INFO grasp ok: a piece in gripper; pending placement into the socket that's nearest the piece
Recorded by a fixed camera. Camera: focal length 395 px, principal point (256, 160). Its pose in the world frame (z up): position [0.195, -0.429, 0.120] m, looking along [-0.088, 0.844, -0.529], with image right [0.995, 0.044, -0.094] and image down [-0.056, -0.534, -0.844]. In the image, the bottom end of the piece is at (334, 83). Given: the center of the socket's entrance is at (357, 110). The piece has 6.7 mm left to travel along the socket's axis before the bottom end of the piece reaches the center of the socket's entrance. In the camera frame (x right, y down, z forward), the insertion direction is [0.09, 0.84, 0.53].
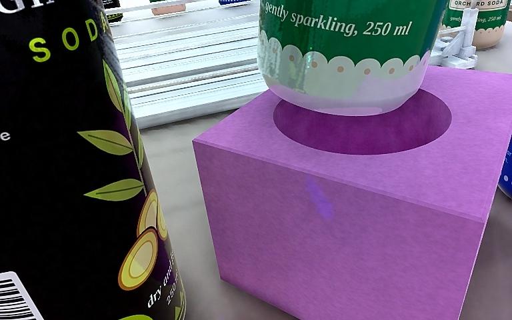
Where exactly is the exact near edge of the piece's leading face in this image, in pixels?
(331, 116)
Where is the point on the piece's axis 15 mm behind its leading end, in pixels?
(342, 38)
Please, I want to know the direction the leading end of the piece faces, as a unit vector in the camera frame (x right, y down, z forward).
[-0.06, 0.82, 0.57]
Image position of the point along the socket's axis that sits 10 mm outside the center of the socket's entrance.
(359, 80)
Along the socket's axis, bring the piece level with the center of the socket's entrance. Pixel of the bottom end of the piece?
(334, 102)
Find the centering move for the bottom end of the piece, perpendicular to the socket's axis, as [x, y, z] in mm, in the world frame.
[6.8, -7.2, 0.0]
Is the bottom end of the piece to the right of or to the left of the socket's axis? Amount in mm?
7.8 mm left
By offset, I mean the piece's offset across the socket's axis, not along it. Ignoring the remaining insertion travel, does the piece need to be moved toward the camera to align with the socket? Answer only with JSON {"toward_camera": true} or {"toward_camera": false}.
{"toward_camera": true}
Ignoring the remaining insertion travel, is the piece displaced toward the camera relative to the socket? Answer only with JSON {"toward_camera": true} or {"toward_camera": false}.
{"toward_camera": false}
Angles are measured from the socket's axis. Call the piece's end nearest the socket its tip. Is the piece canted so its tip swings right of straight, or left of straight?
Left
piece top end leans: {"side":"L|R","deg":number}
{"side":"R","deg":9}
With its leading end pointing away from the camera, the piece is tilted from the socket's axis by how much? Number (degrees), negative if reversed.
1
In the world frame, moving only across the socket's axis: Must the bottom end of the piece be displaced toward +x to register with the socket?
Yes
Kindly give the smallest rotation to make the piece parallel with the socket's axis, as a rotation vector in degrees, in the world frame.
[-2, -9, 0]
